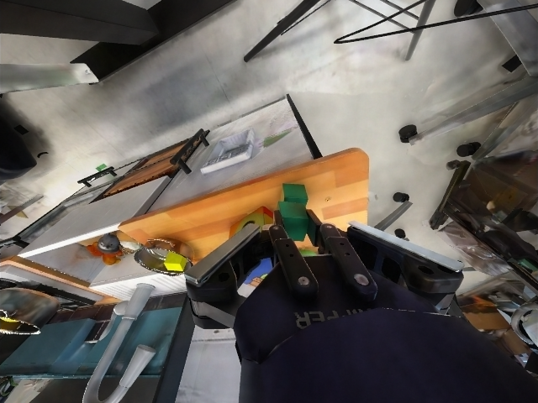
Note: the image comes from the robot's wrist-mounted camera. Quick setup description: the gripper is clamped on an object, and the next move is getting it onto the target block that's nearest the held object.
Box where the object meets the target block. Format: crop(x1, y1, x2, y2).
crop(240, 140, 340, 240)
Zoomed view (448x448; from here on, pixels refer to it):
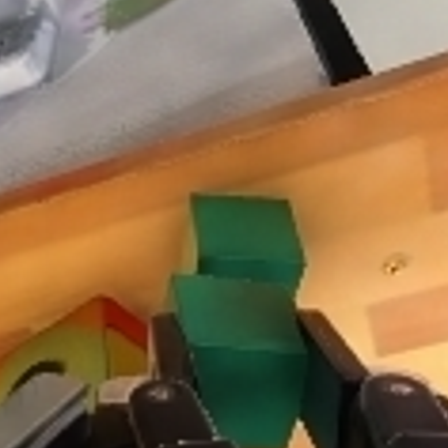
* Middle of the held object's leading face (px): [215, 326]
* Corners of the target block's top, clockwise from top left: [197, 256], [308, 262], [284, 337], [184, 332]
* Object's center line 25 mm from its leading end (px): [235, 390]
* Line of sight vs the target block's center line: 45°
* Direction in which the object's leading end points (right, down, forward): [-0.08, -0.52, 0.85]
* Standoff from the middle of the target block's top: 1.87 cm
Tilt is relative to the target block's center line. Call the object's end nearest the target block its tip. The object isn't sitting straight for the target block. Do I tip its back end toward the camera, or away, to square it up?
Away
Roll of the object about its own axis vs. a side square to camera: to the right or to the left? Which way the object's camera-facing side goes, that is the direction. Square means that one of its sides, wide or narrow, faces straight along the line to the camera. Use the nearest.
Right
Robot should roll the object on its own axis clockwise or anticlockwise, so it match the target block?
anticlockwise
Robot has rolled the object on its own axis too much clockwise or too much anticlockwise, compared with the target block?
clockwise
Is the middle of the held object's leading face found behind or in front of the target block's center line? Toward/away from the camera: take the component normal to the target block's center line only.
In front
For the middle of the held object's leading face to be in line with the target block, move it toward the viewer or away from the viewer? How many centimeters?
Away, 1.04 cm
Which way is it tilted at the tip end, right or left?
left
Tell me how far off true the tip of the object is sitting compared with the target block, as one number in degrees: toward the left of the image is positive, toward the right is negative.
6°
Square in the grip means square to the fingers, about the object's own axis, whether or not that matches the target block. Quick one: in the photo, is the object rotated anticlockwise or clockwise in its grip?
It's rotated clockwise in its grip.
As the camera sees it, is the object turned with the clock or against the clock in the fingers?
with
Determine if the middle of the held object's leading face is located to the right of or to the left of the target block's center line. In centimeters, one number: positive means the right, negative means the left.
-0.82
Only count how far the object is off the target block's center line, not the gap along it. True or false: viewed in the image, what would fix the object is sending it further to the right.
True
